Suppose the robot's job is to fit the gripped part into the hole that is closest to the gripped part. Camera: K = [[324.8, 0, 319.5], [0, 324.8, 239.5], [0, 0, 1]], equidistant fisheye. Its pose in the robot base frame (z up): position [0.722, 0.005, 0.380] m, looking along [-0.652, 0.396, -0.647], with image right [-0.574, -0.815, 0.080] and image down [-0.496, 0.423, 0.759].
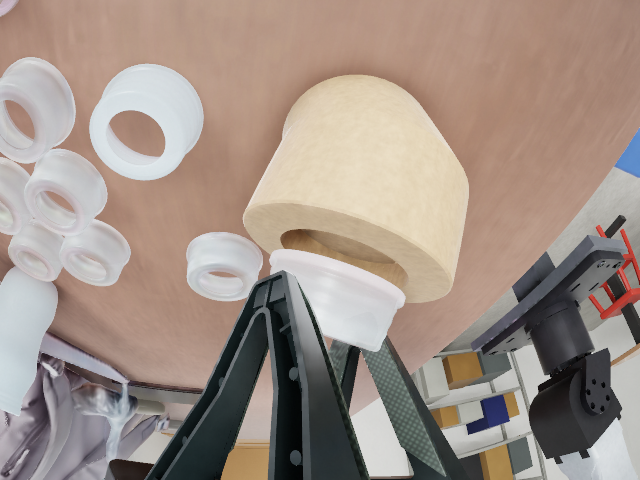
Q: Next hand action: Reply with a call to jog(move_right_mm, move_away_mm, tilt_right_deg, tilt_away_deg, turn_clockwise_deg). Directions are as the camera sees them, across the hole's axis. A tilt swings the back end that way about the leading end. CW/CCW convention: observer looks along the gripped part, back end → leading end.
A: jog(0.0, 4.6, -1, -4, 0)
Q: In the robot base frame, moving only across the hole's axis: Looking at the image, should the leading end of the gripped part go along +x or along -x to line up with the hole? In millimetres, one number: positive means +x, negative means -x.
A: -4
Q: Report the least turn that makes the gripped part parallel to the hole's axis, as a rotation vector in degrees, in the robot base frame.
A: [2, 3, -2]
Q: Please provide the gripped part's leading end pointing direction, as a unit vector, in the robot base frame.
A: [0.07, -0.54, -0.84]
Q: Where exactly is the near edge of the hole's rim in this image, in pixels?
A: [351, 239]
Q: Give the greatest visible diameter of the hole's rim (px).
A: 135 px
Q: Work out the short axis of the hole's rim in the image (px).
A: 43 px
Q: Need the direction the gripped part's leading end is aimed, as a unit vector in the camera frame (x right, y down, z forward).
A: [0.33, -0.90, 0.28]
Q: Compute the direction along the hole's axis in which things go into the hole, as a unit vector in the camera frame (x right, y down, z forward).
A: [0.34, -0.87, 0.35]
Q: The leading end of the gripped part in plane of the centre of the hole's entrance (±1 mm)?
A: No
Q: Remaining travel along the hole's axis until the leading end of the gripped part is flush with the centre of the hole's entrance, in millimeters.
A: 7 mm
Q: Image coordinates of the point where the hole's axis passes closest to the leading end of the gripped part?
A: [336, 281]
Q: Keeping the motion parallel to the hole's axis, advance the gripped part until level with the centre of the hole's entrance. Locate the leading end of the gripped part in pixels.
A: [344, 259]
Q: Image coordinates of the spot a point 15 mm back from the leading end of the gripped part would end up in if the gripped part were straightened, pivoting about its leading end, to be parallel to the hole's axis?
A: [321, 322]
